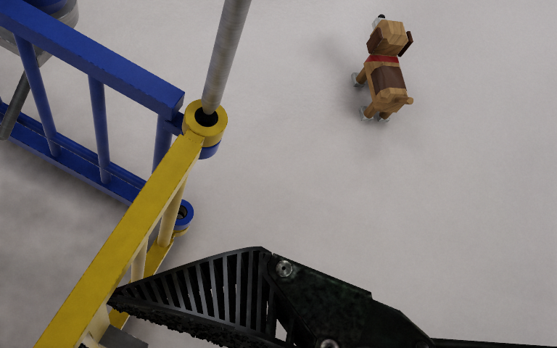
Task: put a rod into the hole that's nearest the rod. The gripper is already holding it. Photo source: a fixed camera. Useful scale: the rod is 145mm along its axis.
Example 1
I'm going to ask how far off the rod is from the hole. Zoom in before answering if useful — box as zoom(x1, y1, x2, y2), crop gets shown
zoom(160, 30, 270, 140)
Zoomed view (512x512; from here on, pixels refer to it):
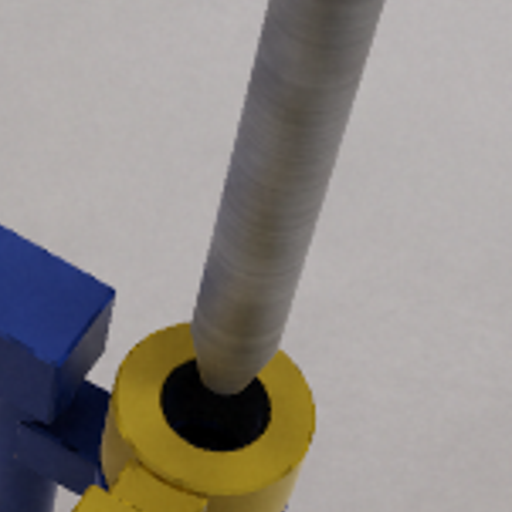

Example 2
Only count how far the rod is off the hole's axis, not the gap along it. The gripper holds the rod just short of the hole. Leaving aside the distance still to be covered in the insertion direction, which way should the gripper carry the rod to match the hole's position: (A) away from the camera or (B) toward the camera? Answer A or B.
B

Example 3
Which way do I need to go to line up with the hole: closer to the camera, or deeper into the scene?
Closer to the camera.

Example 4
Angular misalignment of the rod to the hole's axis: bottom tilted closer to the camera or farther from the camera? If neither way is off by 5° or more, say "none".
none

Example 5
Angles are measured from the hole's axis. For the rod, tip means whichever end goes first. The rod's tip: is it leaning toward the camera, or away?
toward
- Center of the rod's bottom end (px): (224, 374)
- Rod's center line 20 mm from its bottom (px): (274, 189)
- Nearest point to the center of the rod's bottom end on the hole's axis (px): (219, 393)
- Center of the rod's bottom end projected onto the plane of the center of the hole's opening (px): (221, 384)
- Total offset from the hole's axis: 1.6 mm
